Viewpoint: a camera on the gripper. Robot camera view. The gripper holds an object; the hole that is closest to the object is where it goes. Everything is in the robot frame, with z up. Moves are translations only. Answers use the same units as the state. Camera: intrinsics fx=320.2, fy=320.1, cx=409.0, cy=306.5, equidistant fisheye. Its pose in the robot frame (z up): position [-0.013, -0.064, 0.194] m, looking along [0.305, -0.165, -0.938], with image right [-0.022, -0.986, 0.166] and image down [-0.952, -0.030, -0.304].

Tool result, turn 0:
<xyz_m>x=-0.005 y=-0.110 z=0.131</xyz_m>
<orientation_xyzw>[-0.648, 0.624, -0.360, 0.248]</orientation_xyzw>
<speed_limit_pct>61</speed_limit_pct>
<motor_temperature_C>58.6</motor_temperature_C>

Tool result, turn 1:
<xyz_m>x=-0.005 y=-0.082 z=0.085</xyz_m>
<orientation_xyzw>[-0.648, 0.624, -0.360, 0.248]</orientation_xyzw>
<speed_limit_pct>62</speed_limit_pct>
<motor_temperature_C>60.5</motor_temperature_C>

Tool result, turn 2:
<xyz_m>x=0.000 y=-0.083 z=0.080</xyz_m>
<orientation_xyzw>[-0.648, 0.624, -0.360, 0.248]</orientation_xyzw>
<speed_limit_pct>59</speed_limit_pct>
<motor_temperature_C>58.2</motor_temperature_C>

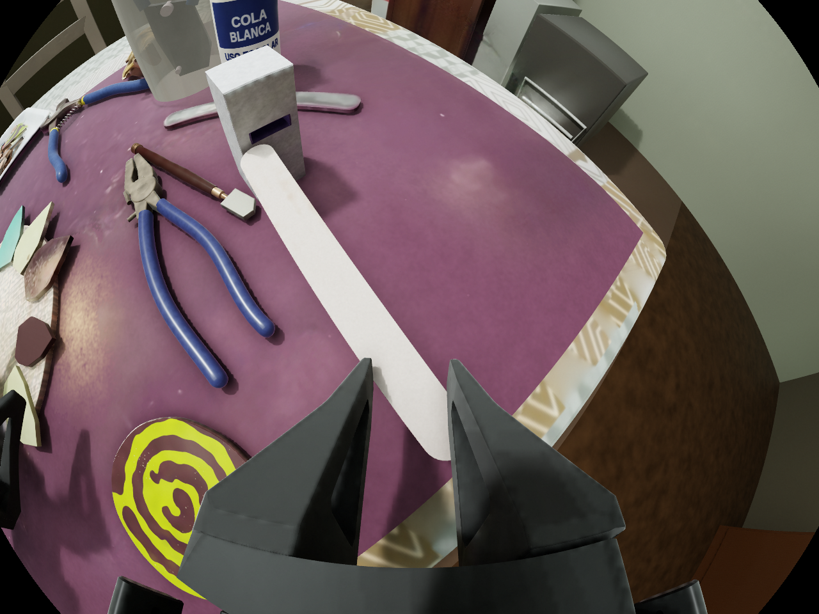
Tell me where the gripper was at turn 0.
x=-0.005 y=-0.110 z=0.131
